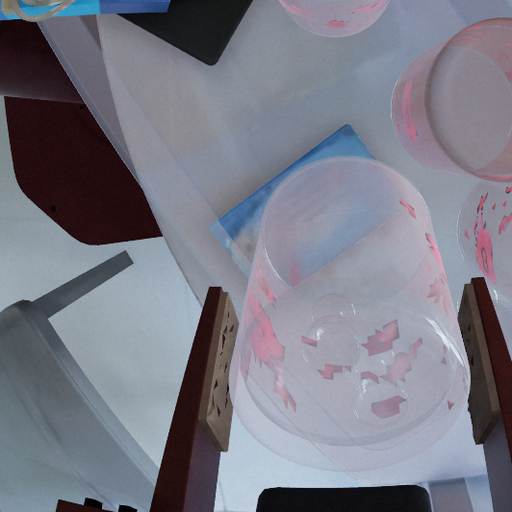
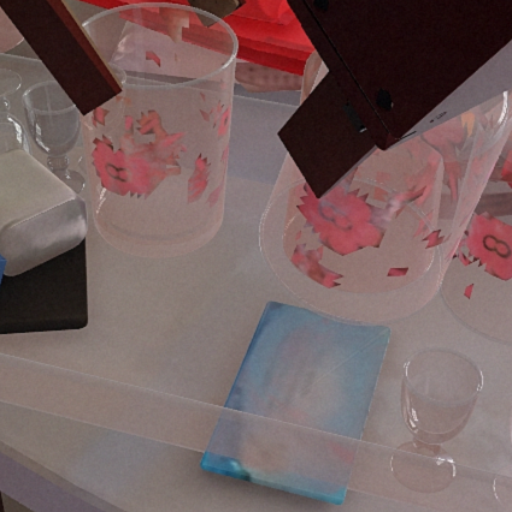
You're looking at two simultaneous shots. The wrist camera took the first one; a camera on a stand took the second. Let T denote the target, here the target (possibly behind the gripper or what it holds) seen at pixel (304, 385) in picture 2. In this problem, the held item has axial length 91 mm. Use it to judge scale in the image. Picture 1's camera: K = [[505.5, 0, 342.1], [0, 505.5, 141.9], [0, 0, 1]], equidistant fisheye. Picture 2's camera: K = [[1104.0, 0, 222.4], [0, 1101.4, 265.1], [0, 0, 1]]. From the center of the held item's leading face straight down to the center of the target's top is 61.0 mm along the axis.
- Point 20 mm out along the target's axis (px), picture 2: (307, 348)
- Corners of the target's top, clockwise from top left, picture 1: (216, 220), (348, 121), (410, 204), (278, 299)
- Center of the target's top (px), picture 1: (312, 213)
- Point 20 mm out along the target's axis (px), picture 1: (309, 220)

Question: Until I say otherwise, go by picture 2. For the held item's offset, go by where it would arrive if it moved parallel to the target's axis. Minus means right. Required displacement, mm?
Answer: 11.8 mm

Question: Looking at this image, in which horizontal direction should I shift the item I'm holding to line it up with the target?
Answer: To the left.
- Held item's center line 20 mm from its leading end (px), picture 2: (366, 212)
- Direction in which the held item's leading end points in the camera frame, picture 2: [-0.17, 0.59, 0.79]
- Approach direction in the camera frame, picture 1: [0.00, -0.02, 1.00]
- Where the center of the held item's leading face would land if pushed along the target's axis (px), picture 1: (345, 212)
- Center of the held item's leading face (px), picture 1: (346, 237)

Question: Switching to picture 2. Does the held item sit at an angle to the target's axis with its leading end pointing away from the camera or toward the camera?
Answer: Away
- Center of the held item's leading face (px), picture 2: (351, 247)
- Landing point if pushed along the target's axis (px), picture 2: (336, 366)

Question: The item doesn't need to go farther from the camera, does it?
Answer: No, it doesn't.
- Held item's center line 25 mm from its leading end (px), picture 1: (347, 269)

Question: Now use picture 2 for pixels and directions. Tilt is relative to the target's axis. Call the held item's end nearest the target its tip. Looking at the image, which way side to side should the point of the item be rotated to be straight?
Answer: Right

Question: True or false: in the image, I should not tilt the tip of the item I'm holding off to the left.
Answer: True
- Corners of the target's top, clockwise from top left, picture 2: (267, 298), (393, 326), (347, 488), (203, 451)

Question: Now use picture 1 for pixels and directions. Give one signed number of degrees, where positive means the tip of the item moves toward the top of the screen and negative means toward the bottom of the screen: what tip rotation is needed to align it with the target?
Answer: -15

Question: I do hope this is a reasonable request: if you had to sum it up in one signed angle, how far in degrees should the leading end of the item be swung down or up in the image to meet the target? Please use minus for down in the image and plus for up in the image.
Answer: -15°
